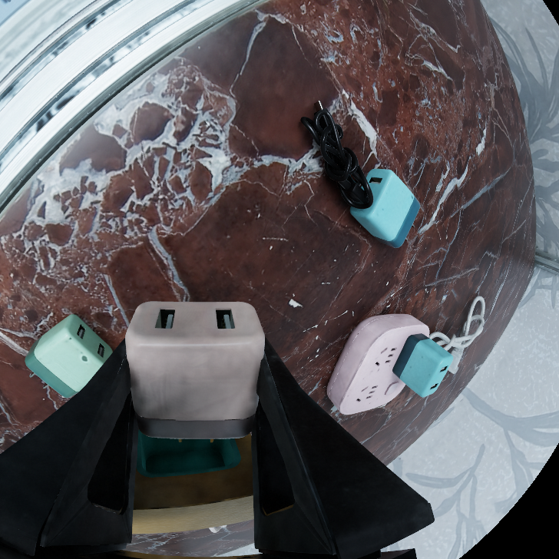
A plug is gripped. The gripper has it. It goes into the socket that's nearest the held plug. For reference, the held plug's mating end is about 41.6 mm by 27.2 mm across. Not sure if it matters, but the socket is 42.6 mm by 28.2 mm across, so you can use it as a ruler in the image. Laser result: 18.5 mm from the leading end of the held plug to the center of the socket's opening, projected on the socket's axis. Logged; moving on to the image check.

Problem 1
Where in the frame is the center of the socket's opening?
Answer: [186, 447]

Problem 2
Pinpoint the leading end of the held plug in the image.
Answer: [196, 438]

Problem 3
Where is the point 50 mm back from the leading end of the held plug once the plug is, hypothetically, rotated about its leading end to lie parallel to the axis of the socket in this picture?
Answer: [199, 346]

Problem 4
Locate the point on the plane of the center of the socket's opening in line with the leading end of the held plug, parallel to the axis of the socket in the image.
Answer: [195, 459]

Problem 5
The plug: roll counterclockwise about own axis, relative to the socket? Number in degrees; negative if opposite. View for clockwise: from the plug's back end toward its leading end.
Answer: -10

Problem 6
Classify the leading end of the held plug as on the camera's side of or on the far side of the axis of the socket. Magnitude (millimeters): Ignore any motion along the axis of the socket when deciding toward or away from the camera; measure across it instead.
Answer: Camera's side, 7.4 mm
